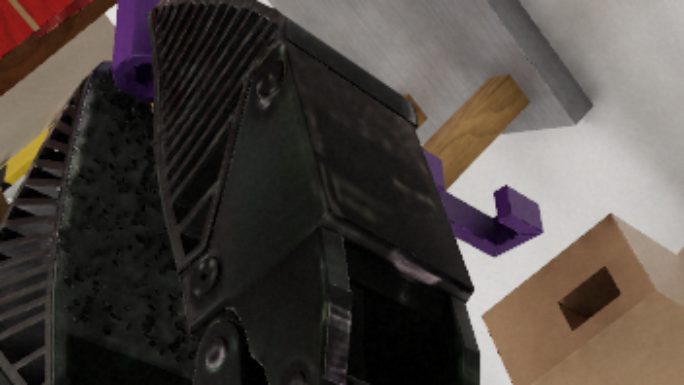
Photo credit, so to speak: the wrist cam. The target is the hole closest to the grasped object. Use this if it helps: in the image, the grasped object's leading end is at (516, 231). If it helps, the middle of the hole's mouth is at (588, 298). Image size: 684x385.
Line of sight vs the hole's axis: 35°
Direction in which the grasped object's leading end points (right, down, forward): [0.67, 0.39, 0.63]

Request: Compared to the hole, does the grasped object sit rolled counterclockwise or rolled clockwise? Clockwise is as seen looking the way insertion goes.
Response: Clockwise

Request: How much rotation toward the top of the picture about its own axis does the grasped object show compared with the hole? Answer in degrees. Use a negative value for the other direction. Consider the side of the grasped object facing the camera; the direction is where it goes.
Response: -15
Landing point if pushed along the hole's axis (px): (595, 275)

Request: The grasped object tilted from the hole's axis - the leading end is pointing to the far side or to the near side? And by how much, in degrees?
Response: Near side, 4°

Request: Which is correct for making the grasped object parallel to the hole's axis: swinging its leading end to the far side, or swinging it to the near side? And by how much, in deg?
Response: Far side, 4°
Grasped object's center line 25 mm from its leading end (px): (446, 191)
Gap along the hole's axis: 34.9 mm
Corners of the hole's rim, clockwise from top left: (557, 302), (605, 265), (621, 294), (572, 331)
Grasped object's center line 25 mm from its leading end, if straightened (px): (451, 195)

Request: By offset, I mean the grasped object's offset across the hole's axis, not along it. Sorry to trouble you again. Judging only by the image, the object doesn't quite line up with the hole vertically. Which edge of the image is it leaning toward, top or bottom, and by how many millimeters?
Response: Top, 5.8 mm

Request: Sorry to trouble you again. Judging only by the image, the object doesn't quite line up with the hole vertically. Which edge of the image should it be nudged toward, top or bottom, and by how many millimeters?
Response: Bottom, 5.8 mm

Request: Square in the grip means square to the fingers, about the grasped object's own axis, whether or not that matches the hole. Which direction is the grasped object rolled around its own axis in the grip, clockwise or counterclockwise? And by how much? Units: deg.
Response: Clockwise, 13°
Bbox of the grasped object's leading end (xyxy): [490, 203, 544, 259]
